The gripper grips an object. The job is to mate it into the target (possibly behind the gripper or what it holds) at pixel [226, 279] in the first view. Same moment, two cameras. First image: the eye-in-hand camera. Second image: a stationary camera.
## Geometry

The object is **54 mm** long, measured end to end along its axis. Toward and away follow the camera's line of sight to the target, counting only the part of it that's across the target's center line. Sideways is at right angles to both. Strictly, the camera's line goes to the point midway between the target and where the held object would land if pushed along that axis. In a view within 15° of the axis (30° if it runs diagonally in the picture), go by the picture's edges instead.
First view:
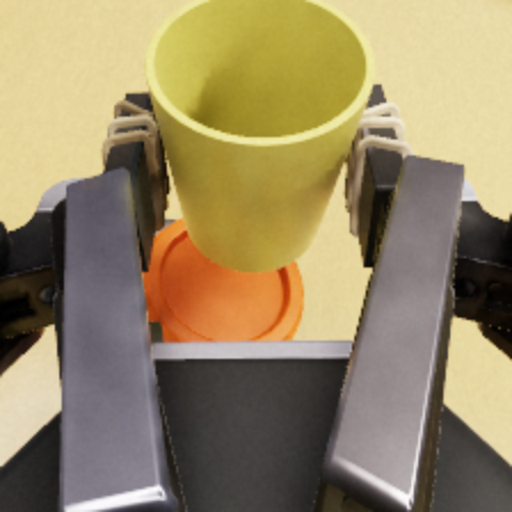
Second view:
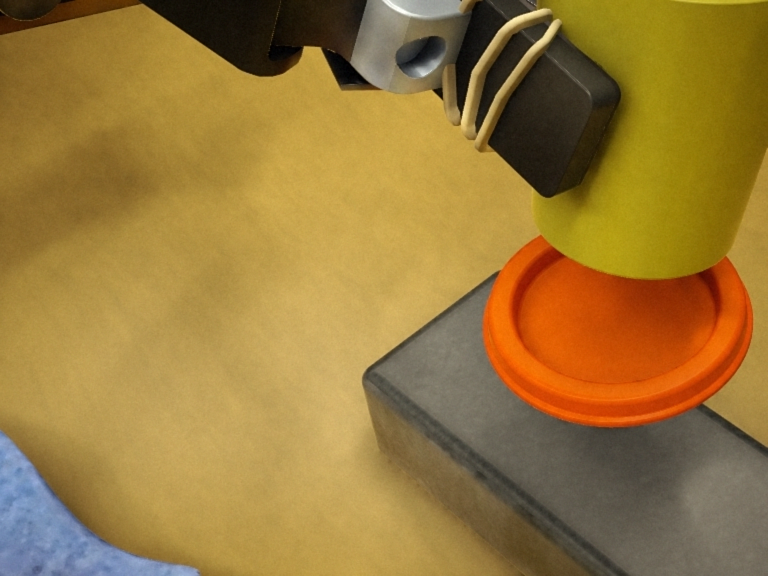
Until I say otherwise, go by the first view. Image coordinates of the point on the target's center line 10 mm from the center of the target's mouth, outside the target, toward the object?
(235, 263)
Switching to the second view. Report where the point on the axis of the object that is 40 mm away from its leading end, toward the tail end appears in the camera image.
(669, 17)
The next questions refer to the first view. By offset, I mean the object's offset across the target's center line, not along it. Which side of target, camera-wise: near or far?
Far.
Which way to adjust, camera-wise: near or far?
Near.
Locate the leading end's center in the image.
(252, 215)
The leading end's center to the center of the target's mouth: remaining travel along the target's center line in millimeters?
26 mm
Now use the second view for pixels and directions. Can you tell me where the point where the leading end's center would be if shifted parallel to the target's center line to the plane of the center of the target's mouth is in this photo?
(636, 318)
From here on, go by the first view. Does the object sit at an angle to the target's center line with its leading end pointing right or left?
right
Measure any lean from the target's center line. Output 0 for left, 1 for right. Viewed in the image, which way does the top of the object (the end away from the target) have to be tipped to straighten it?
1
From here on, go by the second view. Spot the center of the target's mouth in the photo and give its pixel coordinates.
(614, 302)
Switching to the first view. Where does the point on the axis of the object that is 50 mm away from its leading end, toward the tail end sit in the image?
(259, 72)
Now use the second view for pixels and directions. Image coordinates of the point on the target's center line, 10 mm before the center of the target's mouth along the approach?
(612, 266)
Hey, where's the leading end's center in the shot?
(632, 220)
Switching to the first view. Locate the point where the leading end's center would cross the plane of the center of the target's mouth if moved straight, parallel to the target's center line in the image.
(228, 262)
